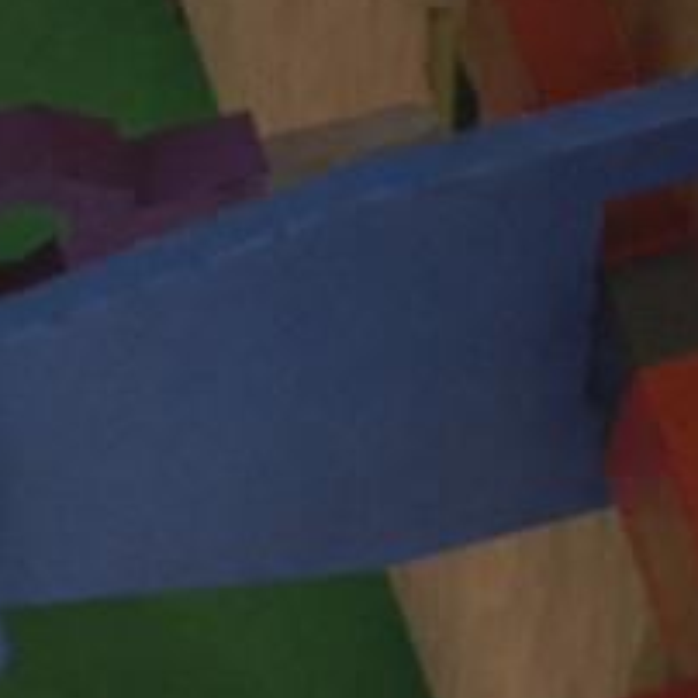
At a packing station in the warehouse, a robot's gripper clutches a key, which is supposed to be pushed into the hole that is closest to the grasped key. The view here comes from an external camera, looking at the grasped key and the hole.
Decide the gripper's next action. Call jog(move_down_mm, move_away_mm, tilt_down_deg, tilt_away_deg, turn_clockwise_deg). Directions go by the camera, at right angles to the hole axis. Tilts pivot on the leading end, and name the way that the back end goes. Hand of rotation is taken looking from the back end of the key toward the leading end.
jog(-0.3, 0.3, 0, 1, -16)
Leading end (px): (437, 134)
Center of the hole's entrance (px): (464, 123)
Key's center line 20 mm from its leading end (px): (196, 191)
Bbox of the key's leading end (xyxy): [426, 99, 448, 169]
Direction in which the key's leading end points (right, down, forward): [0.96, -0.24, 0.11]
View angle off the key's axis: 77 deg
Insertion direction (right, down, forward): [0.96, -0.25, 0.10]
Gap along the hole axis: 2.5 mm
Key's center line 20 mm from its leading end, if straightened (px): (196, 193)
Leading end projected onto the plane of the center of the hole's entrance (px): (466, 127)
